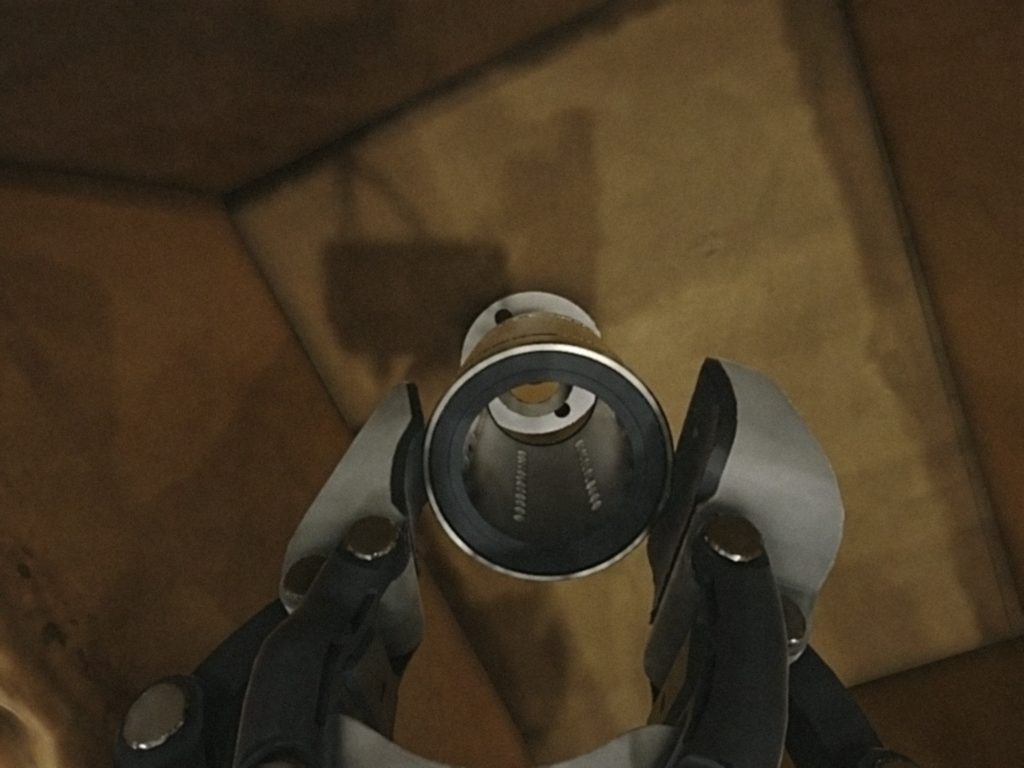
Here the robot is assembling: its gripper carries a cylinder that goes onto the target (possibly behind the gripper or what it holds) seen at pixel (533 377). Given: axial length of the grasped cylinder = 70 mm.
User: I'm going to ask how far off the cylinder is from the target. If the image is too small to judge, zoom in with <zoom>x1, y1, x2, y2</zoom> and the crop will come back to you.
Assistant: <zoom>370, 230, 690, 550</zoom>
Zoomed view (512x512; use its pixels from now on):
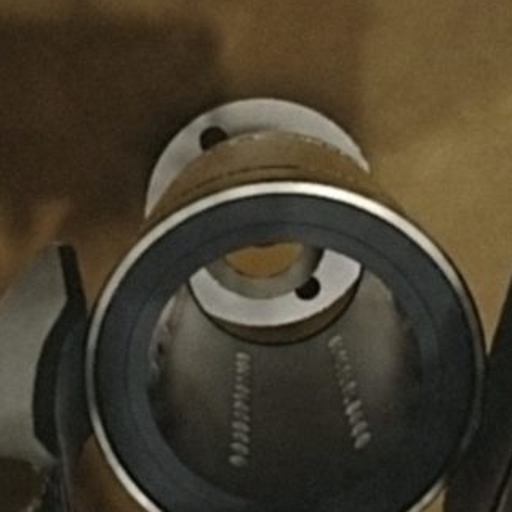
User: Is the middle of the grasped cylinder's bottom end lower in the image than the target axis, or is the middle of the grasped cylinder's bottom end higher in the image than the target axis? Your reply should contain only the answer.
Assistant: lower
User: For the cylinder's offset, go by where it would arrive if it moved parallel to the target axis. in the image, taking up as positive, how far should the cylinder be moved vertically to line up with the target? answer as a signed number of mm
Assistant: +1.7 mm
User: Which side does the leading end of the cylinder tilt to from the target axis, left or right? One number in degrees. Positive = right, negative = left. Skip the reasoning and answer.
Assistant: -1
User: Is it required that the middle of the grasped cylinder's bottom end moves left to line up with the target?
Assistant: yes
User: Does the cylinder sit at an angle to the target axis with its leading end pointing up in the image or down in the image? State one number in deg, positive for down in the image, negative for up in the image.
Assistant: 3
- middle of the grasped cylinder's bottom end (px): (273, 258)
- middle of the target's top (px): (260, 236)
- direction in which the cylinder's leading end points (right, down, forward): [0.03, -0.21, 0.98]
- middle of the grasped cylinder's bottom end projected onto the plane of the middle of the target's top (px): (272, 244)
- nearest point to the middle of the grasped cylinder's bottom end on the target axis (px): (260, 249)
